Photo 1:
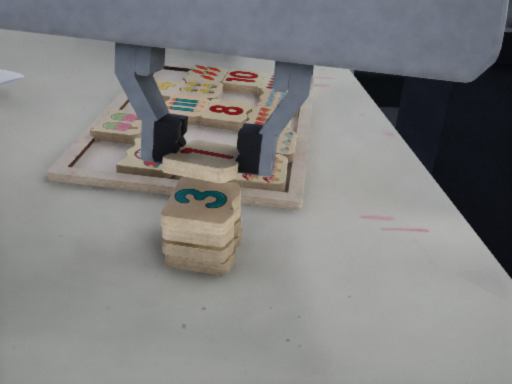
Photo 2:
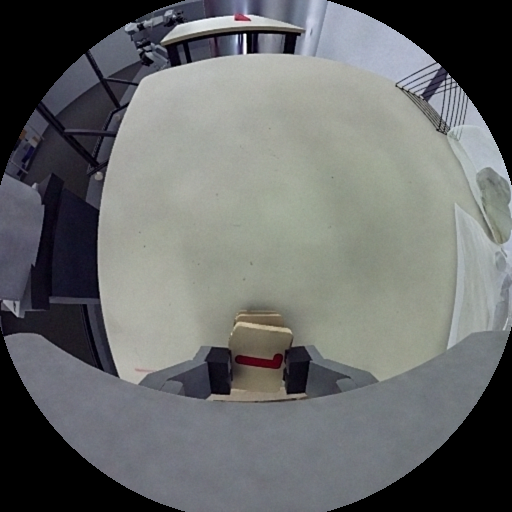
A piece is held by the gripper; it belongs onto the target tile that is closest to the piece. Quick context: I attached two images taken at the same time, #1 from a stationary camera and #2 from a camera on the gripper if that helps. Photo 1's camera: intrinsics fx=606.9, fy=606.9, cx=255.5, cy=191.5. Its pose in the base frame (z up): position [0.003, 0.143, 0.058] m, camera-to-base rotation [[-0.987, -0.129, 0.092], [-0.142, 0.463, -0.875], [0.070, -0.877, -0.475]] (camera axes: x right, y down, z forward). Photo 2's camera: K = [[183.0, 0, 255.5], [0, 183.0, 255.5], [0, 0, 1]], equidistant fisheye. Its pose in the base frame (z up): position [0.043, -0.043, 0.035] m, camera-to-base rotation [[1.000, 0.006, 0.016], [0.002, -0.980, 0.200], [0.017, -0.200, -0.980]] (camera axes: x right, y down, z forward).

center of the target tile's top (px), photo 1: [204, 198]
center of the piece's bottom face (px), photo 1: [209, 167]
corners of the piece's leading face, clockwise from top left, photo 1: [159, 172], [194, 151], [255, 162], [228, 185]
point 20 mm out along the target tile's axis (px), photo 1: [205, 154]
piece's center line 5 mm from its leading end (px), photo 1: [210, 155]
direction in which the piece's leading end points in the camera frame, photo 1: [-0.10, 0.94, 0.32]
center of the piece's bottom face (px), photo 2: [256, 357]
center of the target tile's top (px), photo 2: [258, 346]
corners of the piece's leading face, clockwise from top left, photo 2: [232, 320], [292, 328], [277, 387], [223, 380]
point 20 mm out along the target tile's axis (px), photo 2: [260, 358]
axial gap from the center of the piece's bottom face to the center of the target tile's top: 13.9 mm
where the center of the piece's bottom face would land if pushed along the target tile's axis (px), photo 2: [255, 349]
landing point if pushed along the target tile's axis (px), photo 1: [208, 196]
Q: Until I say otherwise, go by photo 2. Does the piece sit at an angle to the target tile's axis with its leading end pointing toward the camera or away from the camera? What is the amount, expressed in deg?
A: toward, 10°
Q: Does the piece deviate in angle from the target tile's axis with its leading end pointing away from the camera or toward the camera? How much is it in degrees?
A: toward, 10°
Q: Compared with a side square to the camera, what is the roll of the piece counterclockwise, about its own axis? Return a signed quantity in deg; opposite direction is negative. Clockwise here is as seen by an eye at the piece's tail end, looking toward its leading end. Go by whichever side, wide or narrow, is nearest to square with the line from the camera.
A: -11
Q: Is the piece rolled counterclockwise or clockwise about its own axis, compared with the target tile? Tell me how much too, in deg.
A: clockwise, 9°
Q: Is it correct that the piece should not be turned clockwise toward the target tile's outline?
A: Yes
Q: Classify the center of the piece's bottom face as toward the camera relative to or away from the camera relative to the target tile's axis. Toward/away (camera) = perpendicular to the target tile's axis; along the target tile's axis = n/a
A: away
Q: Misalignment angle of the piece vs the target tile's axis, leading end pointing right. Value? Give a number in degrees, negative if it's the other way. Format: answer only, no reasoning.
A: 1
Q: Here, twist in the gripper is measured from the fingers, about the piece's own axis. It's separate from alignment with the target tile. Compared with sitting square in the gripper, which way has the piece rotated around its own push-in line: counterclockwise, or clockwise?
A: It has rotated clockwise, by 9 degrees.
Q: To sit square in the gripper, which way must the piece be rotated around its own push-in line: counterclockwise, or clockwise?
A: It must be rotated counterclockwise, by 9 degrees.
